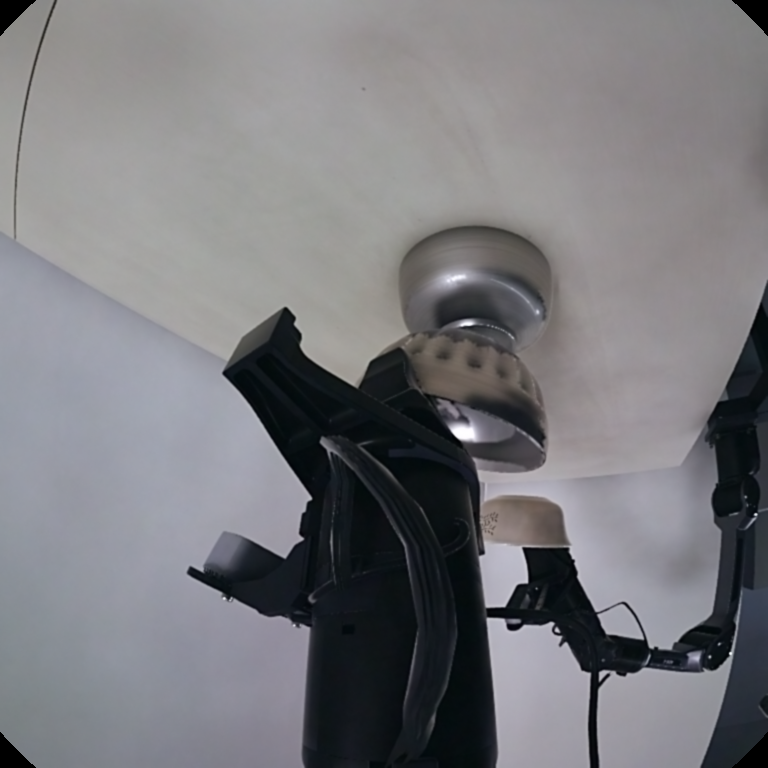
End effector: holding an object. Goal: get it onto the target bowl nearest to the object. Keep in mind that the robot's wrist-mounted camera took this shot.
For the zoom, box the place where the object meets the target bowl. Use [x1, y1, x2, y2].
[360, 250, 590, 480]
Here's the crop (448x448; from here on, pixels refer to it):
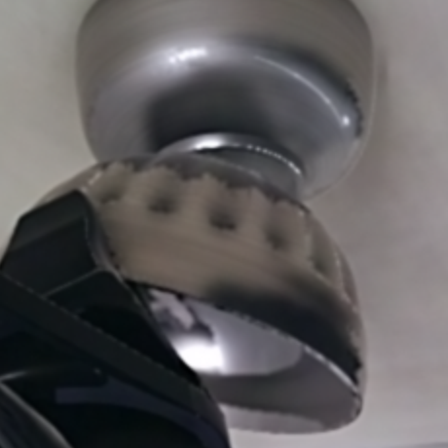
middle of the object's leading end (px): (212, 204)
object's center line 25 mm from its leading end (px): (195, 262)
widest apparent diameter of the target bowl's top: 158 px
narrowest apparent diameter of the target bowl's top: 81 px
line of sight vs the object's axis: 60°
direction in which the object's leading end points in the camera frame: [0.35, -0.87, 0.36]
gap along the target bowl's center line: 16.9 mm
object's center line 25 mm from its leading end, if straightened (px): (211, 264)
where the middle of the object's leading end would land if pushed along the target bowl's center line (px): (213, 166)
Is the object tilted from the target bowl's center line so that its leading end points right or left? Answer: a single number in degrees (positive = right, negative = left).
13
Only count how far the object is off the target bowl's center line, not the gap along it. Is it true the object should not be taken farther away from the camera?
No
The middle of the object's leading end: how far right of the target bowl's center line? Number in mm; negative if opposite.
-5.3
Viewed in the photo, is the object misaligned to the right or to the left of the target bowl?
Left
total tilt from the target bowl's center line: 13°
